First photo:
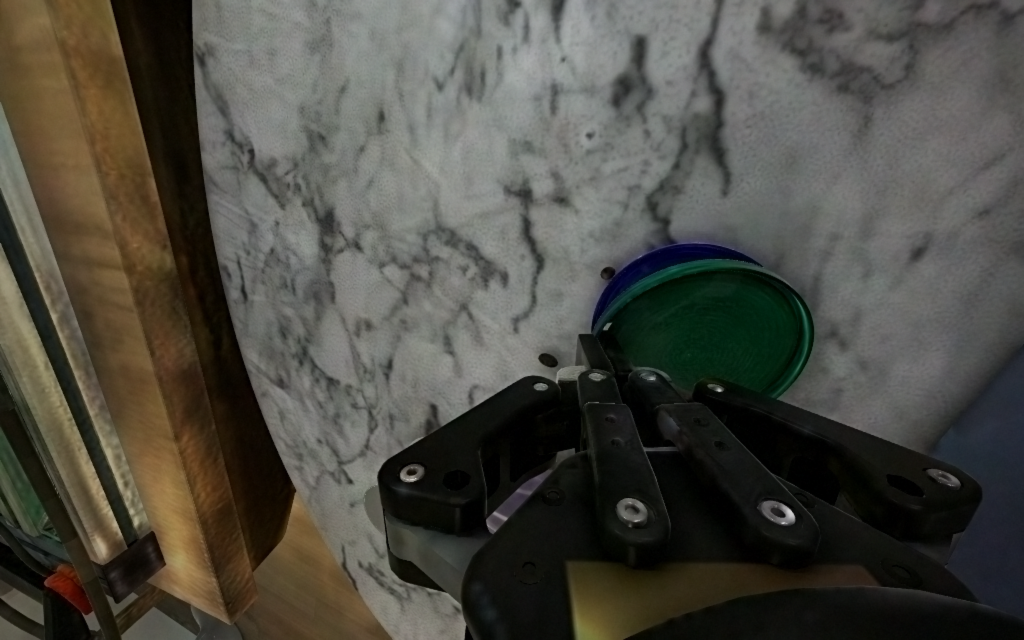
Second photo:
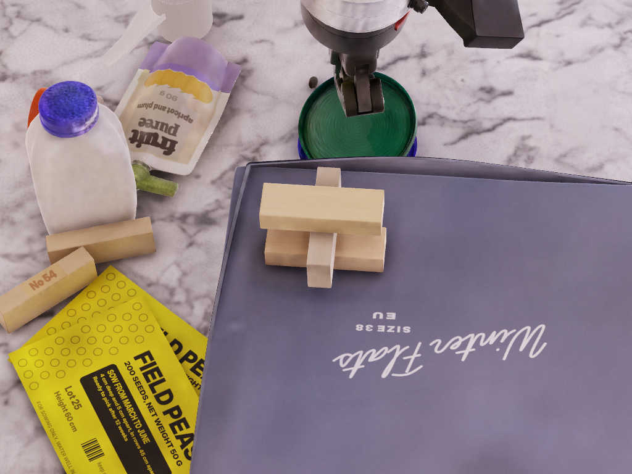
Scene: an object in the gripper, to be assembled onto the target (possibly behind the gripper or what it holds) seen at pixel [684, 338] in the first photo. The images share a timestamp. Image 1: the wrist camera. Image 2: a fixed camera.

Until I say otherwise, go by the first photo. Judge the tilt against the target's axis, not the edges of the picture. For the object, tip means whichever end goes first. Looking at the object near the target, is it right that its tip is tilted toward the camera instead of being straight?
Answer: Yes
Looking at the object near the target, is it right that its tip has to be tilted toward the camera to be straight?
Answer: No
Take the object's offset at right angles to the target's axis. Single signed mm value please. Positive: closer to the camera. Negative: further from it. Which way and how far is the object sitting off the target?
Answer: 1.2
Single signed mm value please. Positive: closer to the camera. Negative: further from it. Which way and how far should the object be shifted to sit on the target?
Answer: -1.2
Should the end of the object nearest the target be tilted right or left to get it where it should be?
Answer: right
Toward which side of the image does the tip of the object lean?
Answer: Left
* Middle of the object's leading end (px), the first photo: (688, 351)
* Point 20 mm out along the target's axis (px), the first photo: (688, 355)
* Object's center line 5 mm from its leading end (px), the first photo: (692, 359)
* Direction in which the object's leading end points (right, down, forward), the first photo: [0.10, -0.57, 0.82]
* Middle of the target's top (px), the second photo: (357, 143)
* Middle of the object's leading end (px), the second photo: (358, 127)
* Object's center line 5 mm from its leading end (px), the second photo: (357, 124)
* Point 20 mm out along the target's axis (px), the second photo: (356, 126)
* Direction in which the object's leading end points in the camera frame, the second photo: [0.25, 0.33, 0.91]
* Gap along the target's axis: 19.1 mm
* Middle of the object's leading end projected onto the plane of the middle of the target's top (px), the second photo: (359, 143)
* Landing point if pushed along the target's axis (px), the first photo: (685, 335)
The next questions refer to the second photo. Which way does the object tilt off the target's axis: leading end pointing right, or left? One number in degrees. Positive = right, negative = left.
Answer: 13
